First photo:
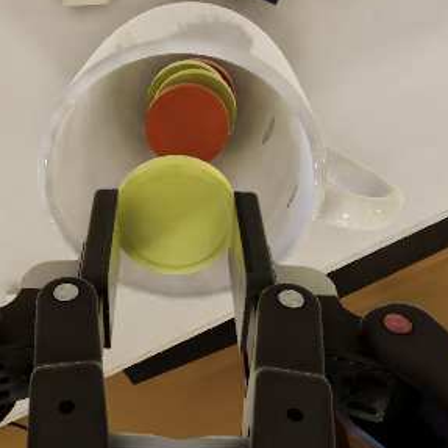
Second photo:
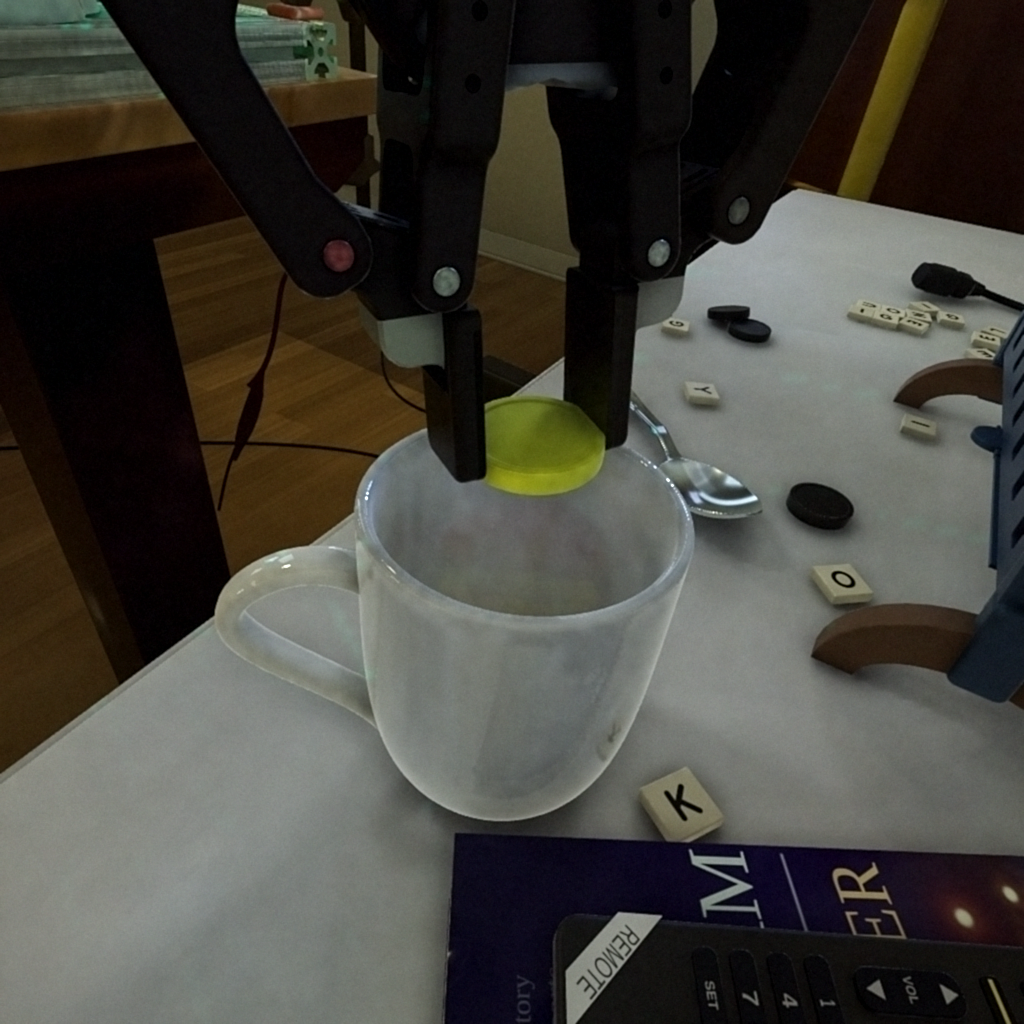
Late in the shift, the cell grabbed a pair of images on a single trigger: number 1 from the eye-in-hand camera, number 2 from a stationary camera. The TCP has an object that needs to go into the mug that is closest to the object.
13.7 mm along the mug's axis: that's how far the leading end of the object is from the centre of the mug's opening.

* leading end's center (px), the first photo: [175, 212]
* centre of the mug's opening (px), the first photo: [178, 187]
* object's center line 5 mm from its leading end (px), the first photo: [175, 221]
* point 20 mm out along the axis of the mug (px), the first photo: [173, 221]
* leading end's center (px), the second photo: [532, 452]
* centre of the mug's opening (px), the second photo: [527, 500]
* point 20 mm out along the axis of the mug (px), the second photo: [536, 430]
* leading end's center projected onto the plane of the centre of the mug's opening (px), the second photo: [525, 498]
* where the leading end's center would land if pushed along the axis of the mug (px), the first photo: [177, 189]
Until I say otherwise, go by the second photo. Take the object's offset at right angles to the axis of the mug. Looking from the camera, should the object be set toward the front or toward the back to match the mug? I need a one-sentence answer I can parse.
It should be set toward the front.
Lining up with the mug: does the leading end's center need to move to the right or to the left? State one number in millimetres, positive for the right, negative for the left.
0.3
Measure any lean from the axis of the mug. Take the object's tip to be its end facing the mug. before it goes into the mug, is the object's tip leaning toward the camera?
no
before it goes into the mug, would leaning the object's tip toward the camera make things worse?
no
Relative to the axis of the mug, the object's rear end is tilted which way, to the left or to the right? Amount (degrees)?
left, 3 deg
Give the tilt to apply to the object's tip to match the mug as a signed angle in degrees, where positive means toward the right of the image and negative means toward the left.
-3°
